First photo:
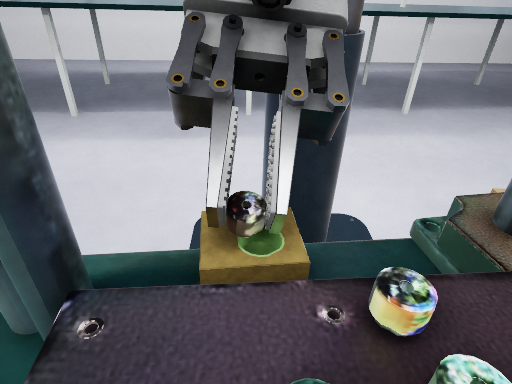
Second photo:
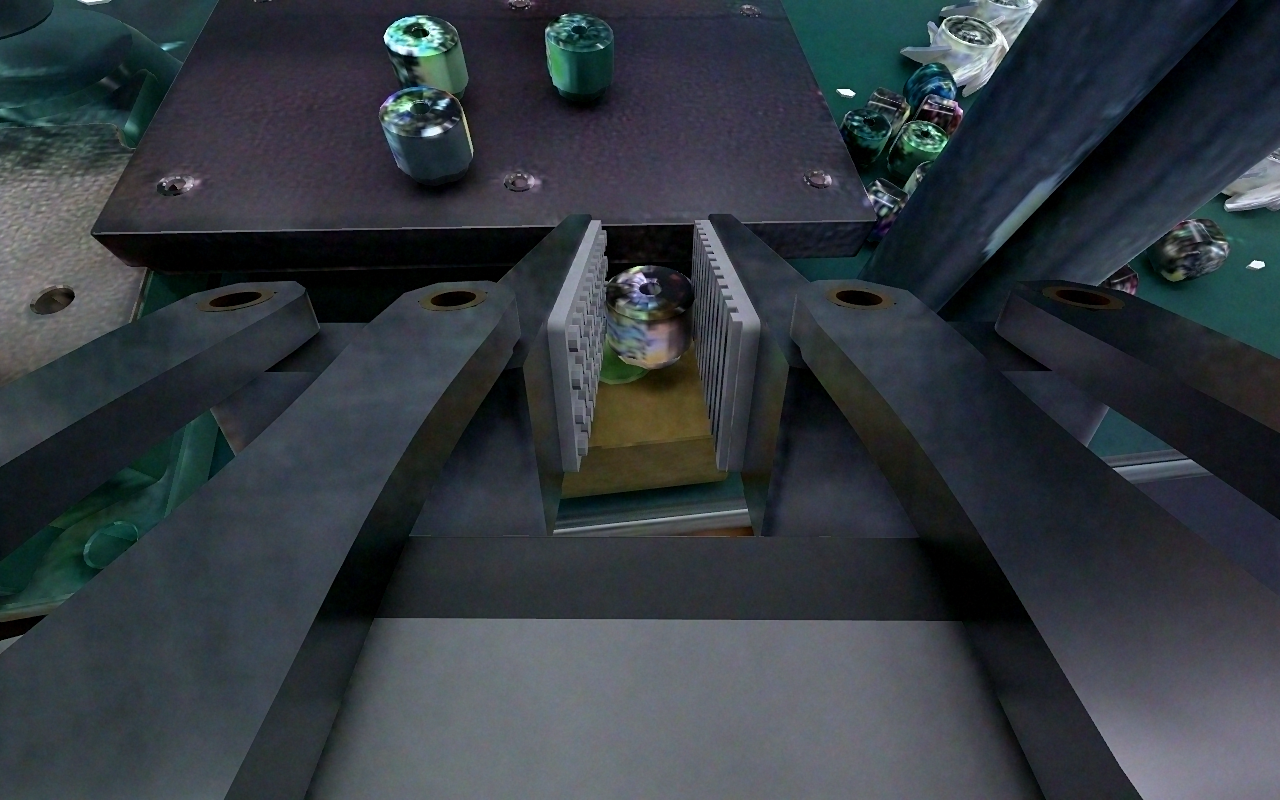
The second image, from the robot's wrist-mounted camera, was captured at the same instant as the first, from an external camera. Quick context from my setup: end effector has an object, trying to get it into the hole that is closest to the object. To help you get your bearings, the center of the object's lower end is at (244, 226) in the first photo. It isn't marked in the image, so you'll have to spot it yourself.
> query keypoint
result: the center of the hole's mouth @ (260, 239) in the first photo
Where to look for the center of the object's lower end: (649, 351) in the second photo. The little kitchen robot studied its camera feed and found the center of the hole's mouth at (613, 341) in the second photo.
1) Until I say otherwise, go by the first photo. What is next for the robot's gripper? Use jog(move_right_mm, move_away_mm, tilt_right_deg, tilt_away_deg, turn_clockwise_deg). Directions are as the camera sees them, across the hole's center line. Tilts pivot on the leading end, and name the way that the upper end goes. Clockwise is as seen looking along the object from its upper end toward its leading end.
jog(8.2, -5.0, -4, 16, 0)

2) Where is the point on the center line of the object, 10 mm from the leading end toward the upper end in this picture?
(245, 213)

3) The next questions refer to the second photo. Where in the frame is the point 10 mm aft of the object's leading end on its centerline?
(649, 315)

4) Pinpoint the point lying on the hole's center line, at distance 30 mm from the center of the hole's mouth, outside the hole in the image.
(617, 248)

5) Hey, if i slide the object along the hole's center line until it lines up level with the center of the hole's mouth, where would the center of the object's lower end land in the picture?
(648, 360)

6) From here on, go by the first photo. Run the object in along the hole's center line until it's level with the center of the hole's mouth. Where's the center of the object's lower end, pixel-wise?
(244, 232)

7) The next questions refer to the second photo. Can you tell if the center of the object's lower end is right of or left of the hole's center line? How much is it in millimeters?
8.6 mm right
